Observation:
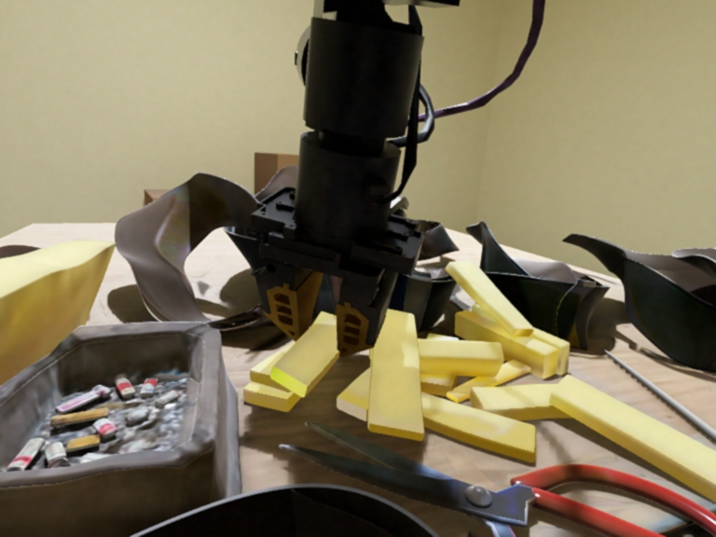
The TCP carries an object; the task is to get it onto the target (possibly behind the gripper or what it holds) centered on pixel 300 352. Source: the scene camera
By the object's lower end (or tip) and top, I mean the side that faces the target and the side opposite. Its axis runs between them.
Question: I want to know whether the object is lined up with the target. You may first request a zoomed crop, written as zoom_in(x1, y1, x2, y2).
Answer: zoom_in(220, 280, 440, 500)
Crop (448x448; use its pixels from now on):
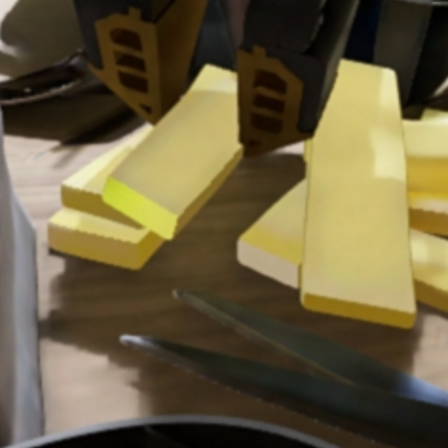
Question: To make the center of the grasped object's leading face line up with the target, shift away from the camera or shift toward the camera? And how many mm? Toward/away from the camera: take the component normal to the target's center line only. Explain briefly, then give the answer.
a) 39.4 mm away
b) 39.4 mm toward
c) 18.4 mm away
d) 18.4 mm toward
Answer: Lower end at (195, 153), target at (164, 148)
Gap along the axis ≈ 7.3 mm
Pushed straight on, it lands at (194, 172)
Its miss has a component of 23.7 px toward the camera
Scale that way ≈ 1.29 px/mm
Offset = 23.7 / 1.29 = 18.4 mm
So: c
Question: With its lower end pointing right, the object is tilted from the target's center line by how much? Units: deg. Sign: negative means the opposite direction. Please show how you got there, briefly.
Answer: Lower end at (195, 153)
10 mm back along its center line: (200, 127)
If it were straight, that would be at (196, 126)
The difference has a component of 4.2 px right
At about 2.98 px/mm, that's 4.2 / 2.98 = 1.4 mm
Its top leans asin(1.4 / 10) = 8° that way, so its lower end points left
So: -8
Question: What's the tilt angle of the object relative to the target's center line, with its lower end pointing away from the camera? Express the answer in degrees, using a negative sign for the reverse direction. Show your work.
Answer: If it were straight, the object would be seen about 64° from end-on
It's seen about 59° from end-on
Its top leans 64 - 59 = 5° toward the camera, so its lower end points away from the camera
So: 5
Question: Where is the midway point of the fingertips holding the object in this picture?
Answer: (208, 131)
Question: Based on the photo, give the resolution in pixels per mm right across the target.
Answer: 2.8
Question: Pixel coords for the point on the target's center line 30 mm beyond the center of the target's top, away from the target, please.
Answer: (167, 70)
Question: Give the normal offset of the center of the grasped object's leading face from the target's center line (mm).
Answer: 21.3 mm
